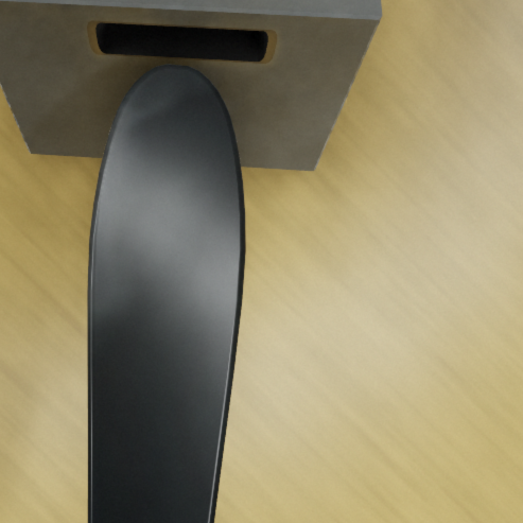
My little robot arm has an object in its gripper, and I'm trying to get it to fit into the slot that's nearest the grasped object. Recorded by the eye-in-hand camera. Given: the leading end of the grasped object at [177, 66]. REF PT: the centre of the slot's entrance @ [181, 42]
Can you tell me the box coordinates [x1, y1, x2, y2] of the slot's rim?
[94, 22, 270, 62]

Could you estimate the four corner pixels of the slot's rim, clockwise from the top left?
[94, 22], [270, 31], [263, 62], [99, 53]

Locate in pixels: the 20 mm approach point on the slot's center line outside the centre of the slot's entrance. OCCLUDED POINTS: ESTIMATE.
[171, 168]

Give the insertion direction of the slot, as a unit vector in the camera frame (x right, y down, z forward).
[0.08, -0.89, 0.44]

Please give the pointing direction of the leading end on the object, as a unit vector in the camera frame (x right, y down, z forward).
[0.06, -0.95, 0.29]

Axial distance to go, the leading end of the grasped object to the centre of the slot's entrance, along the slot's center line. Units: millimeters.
4.5 mm

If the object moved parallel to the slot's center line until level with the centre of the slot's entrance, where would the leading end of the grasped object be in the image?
[179, 40]

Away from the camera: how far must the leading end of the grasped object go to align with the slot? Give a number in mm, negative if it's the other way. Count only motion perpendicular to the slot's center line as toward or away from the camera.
+0.5

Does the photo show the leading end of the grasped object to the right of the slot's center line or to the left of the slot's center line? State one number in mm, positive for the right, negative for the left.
-0.3

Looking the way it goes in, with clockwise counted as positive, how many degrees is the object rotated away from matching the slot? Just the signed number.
+6.9

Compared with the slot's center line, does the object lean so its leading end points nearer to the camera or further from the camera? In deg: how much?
Nearer, 9.2 degrees

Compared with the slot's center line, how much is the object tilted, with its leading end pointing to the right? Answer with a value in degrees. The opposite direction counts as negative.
-1.1
